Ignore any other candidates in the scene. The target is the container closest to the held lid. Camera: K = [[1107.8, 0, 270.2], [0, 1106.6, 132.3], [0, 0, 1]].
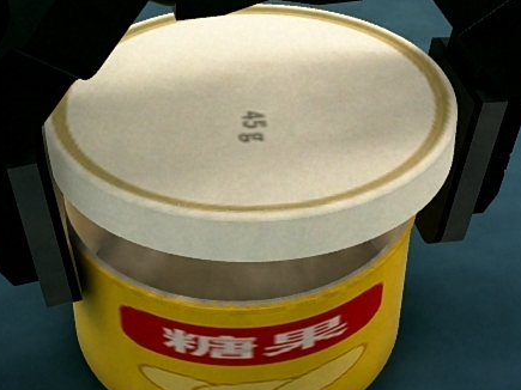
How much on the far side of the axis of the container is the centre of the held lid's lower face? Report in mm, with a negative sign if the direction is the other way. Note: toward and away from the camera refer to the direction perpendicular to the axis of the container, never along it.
-4
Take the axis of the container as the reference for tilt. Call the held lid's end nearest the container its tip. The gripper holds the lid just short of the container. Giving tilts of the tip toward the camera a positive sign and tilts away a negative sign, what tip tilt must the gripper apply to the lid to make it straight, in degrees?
-5°
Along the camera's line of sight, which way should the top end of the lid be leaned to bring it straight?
Toward the camera
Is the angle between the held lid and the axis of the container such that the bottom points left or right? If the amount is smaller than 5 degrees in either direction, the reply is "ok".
ok
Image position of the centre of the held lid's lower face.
(251, 134)
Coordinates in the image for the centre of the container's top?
(237, 174)
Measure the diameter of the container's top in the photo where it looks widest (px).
366 px
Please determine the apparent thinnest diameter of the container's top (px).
234 px
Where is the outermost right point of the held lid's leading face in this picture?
(451, 132)
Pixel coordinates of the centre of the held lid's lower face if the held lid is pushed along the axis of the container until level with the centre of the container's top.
(251, 187)
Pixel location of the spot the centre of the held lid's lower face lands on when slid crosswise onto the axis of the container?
(237, 122)
